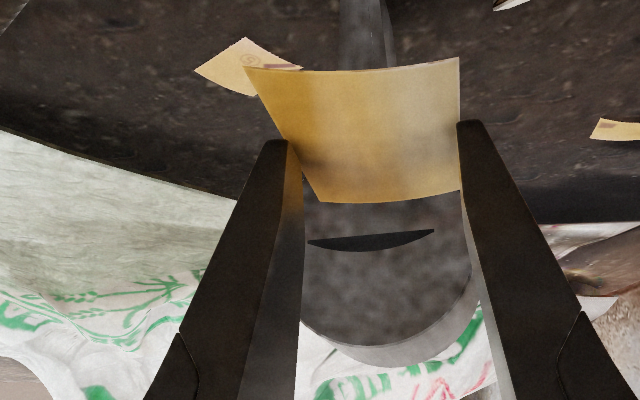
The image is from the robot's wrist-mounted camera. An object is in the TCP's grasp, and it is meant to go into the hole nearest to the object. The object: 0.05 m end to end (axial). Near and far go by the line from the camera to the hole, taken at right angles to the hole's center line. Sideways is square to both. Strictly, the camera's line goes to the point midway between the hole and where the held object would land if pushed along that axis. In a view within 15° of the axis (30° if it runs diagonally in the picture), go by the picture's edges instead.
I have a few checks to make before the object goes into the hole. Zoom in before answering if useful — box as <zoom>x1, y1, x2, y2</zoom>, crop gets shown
<zoom>260, 0, 580, 320</zoom>
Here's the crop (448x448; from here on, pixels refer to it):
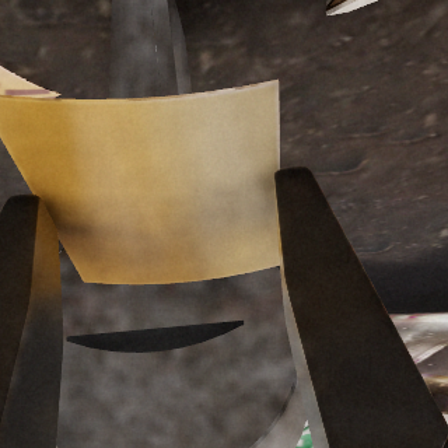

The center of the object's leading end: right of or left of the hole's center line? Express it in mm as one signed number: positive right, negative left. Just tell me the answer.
8.2

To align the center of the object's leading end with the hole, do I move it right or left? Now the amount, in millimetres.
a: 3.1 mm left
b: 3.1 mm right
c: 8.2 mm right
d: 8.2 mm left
d

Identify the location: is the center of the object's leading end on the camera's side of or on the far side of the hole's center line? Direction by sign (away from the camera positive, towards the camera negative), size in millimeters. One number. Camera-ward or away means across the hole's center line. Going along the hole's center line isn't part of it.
-5.3

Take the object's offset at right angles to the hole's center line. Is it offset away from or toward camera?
Toward

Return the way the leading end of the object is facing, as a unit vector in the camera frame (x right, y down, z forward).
[0.24, 0.37, 0.90]

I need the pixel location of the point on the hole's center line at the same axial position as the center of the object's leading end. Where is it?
[114, 274]

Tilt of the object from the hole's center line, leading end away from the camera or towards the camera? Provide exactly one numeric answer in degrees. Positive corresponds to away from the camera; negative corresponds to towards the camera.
-1.5

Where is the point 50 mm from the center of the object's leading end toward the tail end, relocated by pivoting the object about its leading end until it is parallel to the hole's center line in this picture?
[102, 94]

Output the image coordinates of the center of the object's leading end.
[182, 278]

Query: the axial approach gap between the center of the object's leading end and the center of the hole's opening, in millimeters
32.0 mm

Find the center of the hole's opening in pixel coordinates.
[153, 340]
